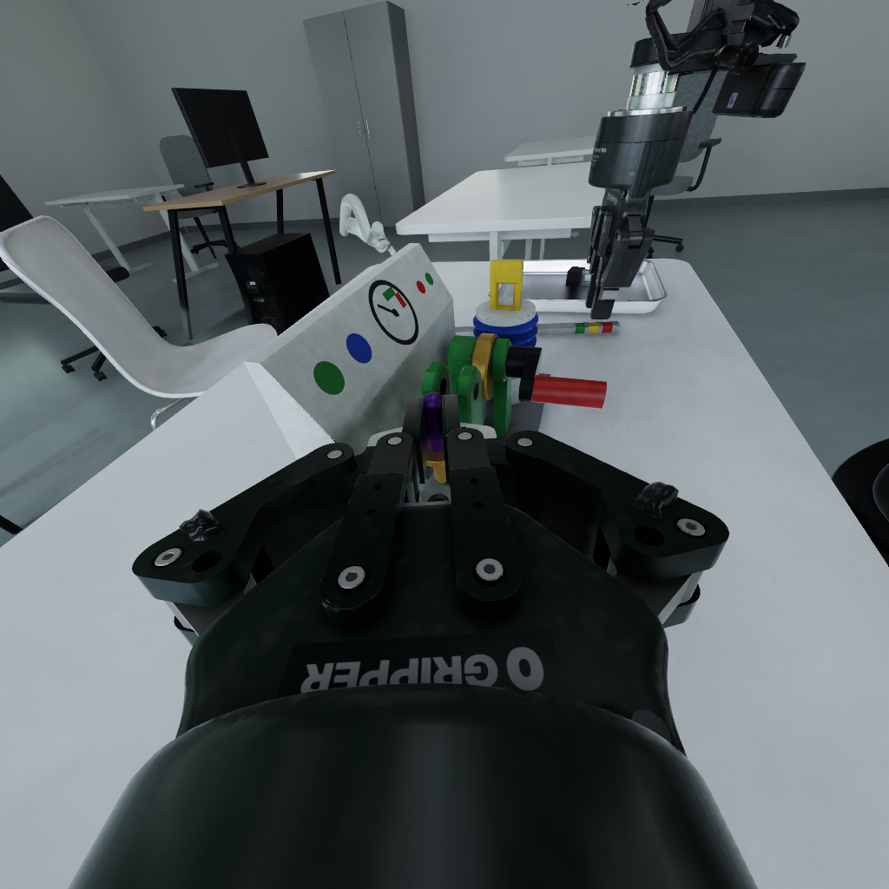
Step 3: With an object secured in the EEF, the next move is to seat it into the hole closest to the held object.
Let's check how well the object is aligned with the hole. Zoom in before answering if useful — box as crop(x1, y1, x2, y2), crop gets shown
crop(390, 440, 490, 540)
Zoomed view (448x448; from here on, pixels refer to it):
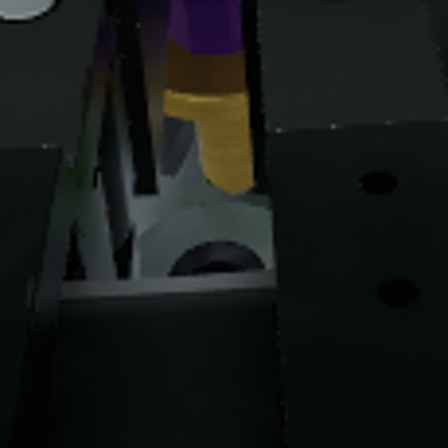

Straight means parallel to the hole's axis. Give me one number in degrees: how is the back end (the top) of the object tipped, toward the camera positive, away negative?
+2°

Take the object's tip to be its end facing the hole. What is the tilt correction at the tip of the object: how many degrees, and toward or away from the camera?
2° toward the camera

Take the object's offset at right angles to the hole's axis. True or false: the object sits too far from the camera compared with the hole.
True

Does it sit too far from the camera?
Yes.

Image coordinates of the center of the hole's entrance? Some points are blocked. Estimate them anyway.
[217, 280]

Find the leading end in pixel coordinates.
[236, 178]

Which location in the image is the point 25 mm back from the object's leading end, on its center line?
[219, 36]

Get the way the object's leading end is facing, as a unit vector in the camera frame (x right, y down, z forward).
[0.07, 0.71, 0.70]

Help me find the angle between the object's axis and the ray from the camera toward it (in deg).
39°

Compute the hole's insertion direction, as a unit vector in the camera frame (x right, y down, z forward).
[0.09, 0.73, 0.68]

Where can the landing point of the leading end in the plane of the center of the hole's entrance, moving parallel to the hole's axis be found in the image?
[245, 237]

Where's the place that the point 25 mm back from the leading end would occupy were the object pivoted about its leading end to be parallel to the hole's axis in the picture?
[214, 32]
